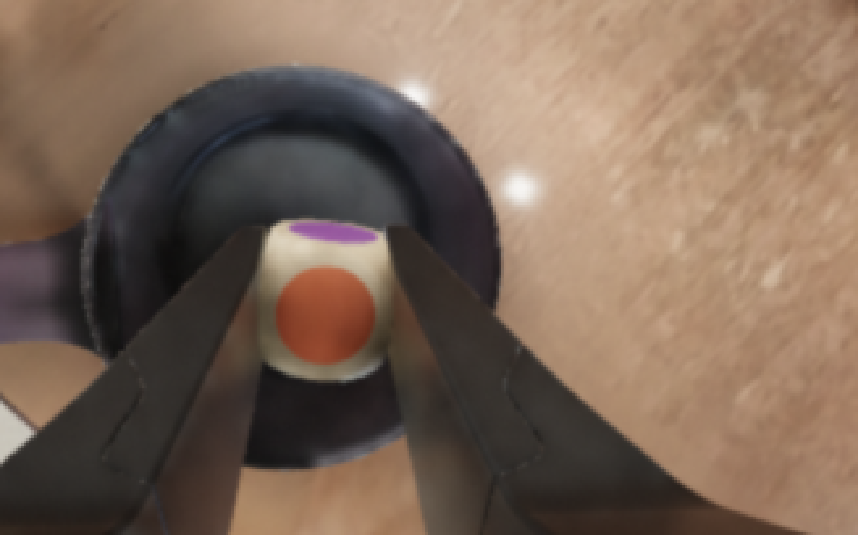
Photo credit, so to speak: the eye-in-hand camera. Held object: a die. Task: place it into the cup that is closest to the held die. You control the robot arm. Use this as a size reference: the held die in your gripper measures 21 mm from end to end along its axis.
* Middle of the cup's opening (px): (299, 267)
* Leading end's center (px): (325, 275)
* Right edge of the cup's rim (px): (494, 264)
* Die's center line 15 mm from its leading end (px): (325, 302)
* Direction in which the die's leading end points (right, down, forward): [-0.03, -0.07, 1.00]
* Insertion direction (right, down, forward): [-0.09, 0.00, 1.00]
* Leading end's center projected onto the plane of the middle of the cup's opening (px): (323, 267)

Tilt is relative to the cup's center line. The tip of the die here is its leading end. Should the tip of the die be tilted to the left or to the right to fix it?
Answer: The tip should be tilted to the left.

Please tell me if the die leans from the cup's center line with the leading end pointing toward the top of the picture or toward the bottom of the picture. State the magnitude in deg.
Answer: Up, 4°

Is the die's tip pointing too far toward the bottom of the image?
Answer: No
